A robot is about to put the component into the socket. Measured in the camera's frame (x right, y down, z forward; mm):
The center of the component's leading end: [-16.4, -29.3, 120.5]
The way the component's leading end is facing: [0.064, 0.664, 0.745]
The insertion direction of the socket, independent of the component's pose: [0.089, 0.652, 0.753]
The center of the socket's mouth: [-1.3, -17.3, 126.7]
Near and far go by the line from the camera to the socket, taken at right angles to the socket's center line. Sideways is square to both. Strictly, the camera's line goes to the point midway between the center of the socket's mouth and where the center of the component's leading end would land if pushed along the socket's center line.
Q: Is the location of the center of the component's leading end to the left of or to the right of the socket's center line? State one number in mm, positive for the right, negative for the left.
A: -13

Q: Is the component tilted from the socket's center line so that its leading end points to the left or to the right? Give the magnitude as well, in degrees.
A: 2 degrees left

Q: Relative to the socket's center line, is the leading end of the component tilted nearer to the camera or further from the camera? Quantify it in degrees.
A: 1 degree nearer

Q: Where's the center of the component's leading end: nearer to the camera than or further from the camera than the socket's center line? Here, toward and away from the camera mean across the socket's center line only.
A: further
